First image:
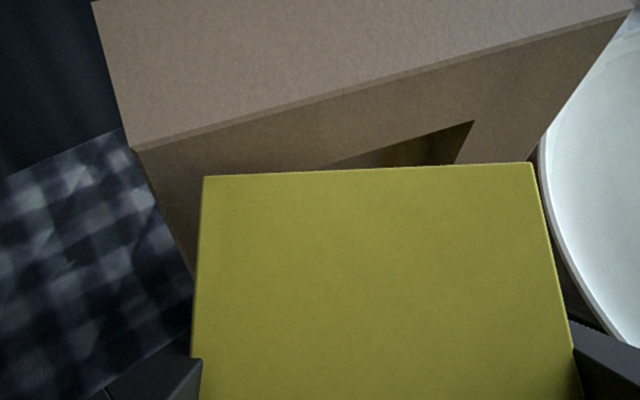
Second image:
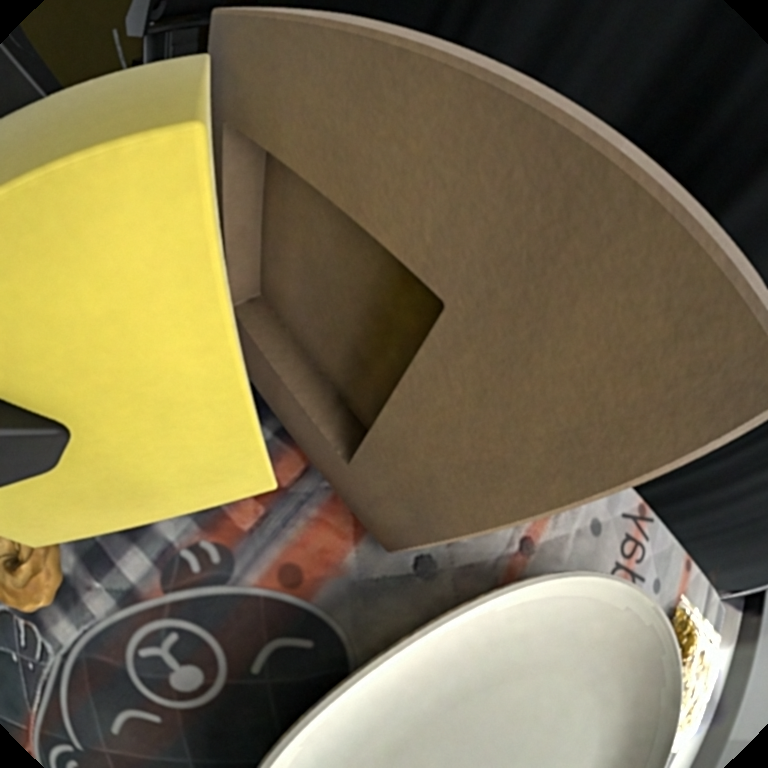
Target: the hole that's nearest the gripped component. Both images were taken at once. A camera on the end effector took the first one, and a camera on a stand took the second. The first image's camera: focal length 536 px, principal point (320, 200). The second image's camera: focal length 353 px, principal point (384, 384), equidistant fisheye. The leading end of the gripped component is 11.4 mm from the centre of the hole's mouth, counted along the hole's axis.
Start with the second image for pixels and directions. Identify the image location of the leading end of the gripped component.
(223, 256)

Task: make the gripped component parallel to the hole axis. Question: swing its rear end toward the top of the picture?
No

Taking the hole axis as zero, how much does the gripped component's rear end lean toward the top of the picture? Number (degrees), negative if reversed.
12

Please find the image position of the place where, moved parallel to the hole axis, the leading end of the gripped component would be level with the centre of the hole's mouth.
(283, 234)

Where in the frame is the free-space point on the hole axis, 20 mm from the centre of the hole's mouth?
(197, 352)

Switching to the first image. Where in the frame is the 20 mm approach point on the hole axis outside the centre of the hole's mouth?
(374, 286)

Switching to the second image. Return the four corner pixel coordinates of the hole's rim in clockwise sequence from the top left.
(223, 119), (446, 304), (348, 465), (231, 311)

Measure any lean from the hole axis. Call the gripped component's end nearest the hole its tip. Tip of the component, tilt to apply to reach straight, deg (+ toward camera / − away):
-15°

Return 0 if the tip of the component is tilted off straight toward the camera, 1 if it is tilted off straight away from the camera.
0

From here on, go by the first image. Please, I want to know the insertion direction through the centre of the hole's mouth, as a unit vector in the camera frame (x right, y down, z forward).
[-0.36, -0.83, 0.43]

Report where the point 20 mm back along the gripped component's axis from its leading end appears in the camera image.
(366, 318)

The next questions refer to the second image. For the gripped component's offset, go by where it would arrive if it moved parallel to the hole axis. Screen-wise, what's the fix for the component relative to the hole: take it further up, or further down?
Take it further down on the screen.

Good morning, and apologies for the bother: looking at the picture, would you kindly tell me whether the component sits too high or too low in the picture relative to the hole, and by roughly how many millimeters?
Too high, by 13.2 mm

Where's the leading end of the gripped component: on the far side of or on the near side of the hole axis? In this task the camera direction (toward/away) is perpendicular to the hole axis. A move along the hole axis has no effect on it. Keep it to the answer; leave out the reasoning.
Near side

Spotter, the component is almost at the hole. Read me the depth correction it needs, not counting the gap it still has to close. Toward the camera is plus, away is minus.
-11.6 mm

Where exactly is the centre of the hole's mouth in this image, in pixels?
(284, 308)

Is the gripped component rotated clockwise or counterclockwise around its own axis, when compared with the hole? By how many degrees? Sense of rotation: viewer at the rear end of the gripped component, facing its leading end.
5° counterclockwise

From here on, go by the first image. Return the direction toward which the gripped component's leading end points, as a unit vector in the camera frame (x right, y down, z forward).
[-0.03, -0.91, 0.42]

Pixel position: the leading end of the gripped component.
(360, 229)

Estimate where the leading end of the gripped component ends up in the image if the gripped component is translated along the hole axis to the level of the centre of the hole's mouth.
(341, 188)

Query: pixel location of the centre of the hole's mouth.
(343, 218)
